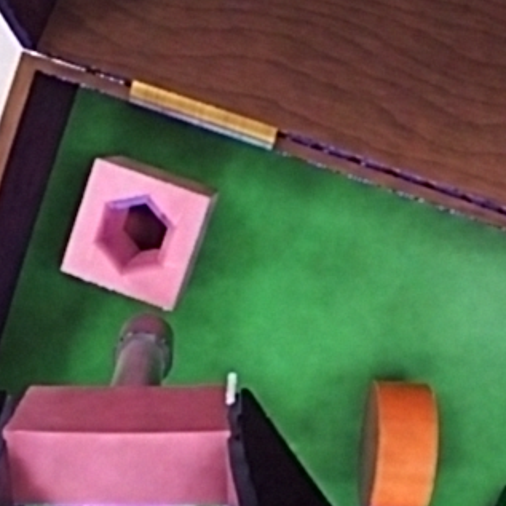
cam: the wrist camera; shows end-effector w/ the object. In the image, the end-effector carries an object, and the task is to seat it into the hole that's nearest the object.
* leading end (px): [147, 338]
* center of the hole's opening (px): [133, 235]
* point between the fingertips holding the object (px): [125, 418]
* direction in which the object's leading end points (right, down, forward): [0.00, -0.05, 1.00]
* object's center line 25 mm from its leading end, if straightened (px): [123, 374]
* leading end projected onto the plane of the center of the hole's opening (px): [153, 330]
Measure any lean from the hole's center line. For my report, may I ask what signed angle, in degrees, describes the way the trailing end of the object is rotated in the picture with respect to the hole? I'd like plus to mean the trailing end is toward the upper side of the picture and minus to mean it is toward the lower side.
-1.7°
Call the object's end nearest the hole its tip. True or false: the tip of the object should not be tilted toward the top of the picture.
True
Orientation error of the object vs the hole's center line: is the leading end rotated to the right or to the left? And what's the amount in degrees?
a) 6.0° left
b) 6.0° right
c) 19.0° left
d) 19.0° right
a
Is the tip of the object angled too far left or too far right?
Too far left
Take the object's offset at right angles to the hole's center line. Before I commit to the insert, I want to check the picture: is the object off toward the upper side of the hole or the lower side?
It's off toward the lower side in the picture.
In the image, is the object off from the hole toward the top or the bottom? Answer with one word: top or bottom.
bottom
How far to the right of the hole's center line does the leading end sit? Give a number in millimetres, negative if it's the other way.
4.0
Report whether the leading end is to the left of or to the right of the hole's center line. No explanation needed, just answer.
right
